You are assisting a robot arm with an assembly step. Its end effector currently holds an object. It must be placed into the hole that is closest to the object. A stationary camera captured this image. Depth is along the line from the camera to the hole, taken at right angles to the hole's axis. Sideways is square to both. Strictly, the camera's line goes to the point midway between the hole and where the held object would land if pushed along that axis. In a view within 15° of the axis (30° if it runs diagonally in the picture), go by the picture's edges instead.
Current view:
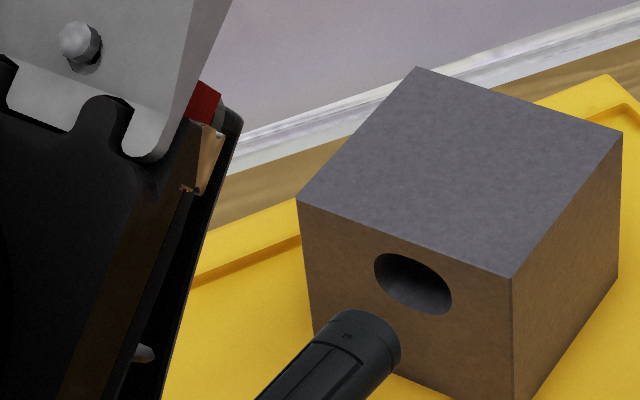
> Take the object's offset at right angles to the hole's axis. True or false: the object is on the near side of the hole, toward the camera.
True

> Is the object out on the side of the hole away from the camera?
No

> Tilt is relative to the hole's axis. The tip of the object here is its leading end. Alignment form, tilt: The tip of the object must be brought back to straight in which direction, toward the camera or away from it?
The tip must be brought back 8° toward the camera.
